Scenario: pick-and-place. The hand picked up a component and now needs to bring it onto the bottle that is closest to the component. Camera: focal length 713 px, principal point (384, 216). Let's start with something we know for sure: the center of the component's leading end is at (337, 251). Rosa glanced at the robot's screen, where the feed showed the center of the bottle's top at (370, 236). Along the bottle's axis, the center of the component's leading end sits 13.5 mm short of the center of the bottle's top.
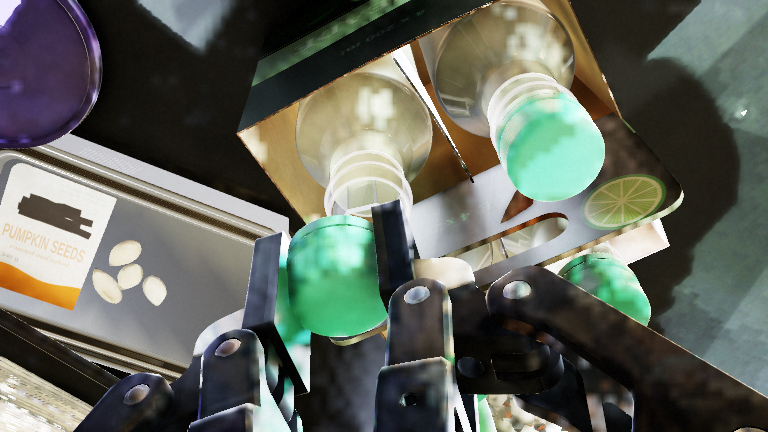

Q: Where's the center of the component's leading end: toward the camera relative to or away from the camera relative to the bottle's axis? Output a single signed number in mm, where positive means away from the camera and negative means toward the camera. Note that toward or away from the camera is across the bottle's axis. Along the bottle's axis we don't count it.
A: -4.3

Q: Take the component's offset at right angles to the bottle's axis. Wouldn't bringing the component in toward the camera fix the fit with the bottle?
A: No

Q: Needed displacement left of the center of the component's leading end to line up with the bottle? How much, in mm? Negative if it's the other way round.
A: -8.7

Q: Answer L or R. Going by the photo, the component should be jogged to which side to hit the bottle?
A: R

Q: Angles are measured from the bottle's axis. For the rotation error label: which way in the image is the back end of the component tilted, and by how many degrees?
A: Right, 4°

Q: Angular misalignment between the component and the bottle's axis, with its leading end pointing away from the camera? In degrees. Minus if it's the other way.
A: -12

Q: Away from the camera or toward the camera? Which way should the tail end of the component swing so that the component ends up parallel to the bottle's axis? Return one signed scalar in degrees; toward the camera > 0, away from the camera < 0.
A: 12
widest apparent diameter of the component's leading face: 101 px
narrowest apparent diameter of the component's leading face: 70 px
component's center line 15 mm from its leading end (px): (342, 297)
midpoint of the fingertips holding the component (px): (340, 248)
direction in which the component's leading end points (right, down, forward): [-0.12, -0.67, 0.73]
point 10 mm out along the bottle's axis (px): (372, 257)
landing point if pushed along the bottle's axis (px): (338, 223)
